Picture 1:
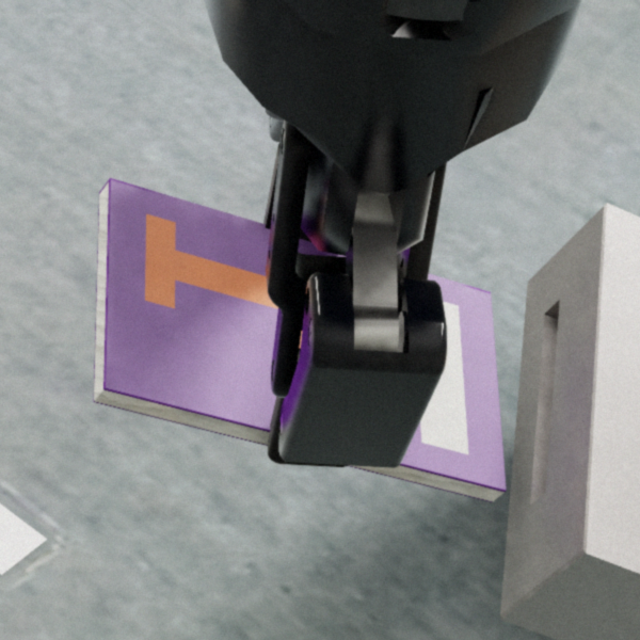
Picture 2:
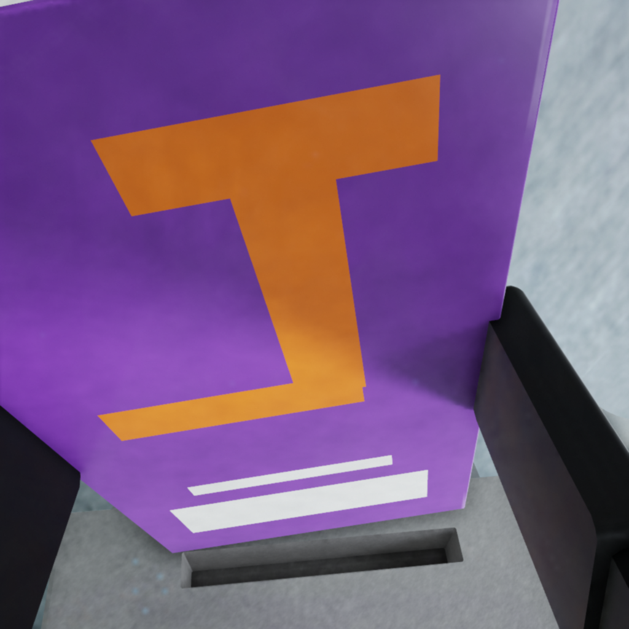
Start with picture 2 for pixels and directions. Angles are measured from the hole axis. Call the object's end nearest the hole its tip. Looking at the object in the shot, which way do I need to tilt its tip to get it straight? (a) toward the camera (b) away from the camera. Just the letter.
a
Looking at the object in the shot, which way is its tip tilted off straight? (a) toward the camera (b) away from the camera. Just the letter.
b
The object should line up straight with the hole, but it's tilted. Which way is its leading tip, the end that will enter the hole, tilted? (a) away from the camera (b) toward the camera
a
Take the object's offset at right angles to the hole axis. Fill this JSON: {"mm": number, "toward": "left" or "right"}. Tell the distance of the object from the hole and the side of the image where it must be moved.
{"mm": 2.1, "toward": "right"}
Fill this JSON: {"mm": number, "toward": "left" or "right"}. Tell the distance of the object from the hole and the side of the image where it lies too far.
{"mm": 2.1, "toward": "left"}
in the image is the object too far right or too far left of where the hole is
too far left
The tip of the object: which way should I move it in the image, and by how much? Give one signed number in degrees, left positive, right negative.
8°
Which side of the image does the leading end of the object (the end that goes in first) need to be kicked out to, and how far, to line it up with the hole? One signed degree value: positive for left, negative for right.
8°
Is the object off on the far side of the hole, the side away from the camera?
Yes
